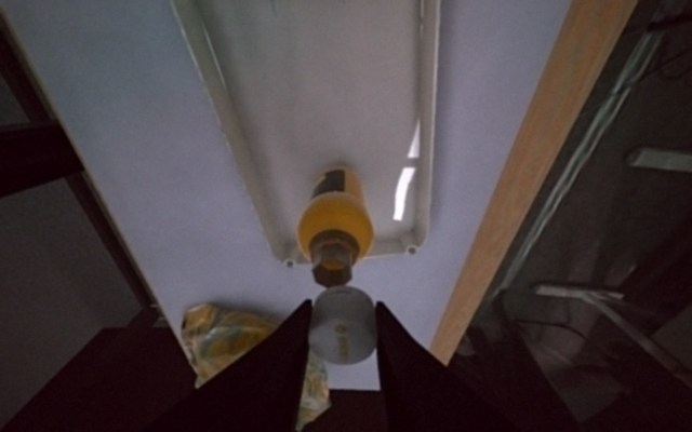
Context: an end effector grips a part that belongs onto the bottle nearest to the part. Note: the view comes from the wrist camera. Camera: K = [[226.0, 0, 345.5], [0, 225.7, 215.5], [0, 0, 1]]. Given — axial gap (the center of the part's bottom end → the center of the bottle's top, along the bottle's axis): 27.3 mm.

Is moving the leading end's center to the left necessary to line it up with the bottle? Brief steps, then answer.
Leading end at [343, 309], bottle at [332, 274]
Gap along the axis ≈ 27.3 mm
Pushed straight on, it lands at [344, 270]
Its miss has a component of 12.0 px to the right
Scale that way ≈ 1.63 px/mm
Offset = 12.0 / 1.63 = 7.4 mm
=> Yes
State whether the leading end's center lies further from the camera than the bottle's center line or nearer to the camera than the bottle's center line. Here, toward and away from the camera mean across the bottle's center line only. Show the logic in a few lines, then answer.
Leading end at [343, 309], bottle at [332, 274]
Gap along the axis ≈ 27.3 mm
Pushed straight on, it lands at [344, 270]
Its miss has a component of 4.7 px nearer to the camera
Scale that way ≈ 1.2 px/mm
Offset = 4.7 / 1.2 = 3.9 mm
=> Nearer
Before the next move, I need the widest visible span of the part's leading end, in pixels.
62 px
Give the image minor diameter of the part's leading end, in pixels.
45 px
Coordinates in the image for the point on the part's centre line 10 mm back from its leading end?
[343, 326]
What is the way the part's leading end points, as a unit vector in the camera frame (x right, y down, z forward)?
[0.02, -0.42, 0.91]
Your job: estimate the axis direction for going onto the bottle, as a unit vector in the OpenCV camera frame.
[0.00, -0.50, 0.86]
